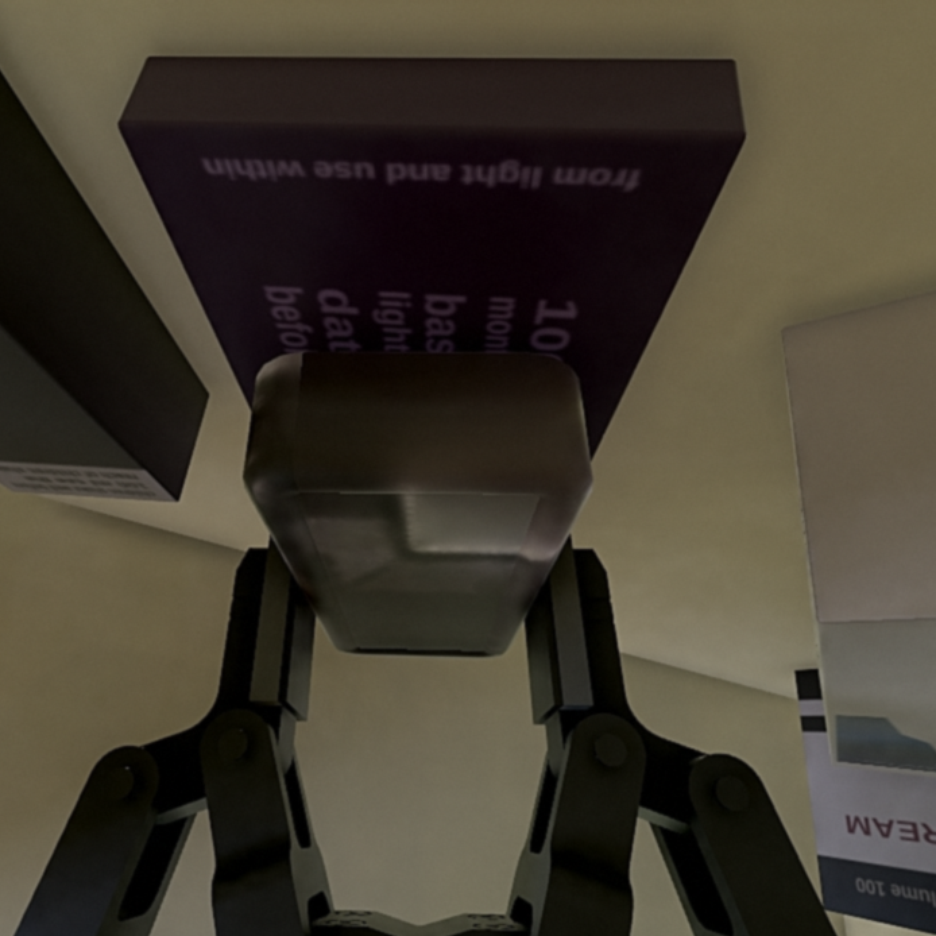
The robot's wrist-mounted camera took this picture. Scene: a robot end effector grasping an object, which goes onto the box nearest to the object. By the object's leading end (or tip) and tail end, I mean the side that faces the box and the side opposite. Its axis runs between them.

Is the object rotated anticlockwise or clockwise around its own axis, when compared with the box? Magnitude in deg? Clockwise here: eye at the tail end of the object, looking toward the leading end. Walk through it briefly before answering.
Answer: Across its leading end, its midline runs from (313, 505) to (527, 508)
Matched to the box, that would run from (313, 506) to (528, 507)
So it's rolled about 1° clockwise
Answer: 1 deg clockwise

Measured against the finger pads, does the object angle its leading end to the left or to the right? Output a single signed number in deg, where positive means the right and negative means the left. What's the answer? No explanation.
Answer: 1

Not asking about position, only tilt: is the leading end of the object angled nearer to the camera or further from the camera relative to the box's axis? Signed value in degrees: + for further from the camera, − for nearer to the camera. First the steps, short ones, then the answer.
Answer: If it were straight, the object would be seen about 66° from end-on
It's seen about 64° from end-on
Its tail end leans 66 - 64 = 2° nearer to the camera, so its leading end points further from the camera
Answer: 2

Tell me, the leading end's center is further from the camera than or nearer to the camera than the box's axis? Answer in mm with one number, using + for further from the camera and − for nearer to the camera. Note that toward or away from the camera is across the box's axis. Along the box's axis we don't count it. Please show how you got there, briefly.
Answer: Leading end at (419, 507), box at (421, 468)
Gap along the axis ≈ 5.7 mm
Pushed straight on, it lands at (422, 482)
Its miss has a component of 14.4 px further from the camera
Scale that way ≈ 2.21 px/mm
Offset = 14.4 / 2.21 = 6.5 mm
Answer: 6.5

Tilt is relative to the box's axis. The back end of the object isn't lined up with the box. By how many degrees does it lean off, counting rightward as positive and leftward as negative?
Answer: +5°

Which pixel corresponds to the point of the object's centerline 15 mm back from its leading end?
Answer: (418, 575)

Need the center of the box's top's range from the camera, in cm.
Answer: 12.6 cm
